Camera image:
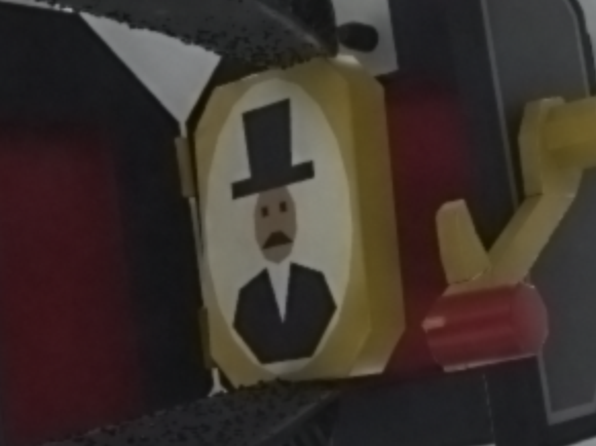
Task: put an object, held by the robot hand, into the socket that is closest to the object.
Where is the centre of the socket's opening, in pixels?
[379, 234]
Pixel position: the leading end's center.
[314, 225]
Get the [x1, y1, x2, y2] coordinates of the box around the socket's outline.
[272, 78, 495, 390]
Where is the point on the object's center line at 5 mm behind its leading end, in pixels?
[286, 225]
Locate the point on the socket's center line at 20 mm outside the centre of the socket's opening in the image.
[300, 233]
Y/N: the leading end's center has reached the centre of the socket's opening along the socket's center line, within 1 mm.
No
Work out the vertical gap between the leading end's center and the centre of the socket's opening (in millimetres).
18.9 mm
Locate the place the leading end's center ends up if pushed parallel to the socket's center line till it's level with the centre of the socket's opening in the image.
[388, 226]
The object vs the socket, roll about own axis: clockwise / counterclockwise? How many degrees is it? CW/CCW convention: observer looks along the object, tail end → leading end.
Clockwise, 2°
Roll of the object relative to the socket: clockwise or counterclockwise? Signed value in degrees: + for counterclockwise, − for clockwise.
-2
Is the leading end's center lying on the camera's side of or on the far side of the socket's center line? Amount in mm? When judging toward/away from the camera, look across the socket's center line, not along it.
Camera's side, 1.7 mm
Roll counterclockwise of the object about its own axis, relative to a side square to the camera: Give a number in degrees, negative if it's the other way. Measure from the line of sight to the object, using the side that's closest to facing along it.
9
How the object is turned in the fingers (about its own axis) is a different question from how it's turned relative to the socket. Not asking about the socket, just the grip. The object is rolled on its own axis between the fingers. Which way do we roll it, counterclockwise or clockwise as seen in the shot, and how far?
Clockwise, 9°
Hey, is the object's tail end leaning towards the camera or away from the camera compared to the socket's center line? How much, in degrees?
Away, 14°
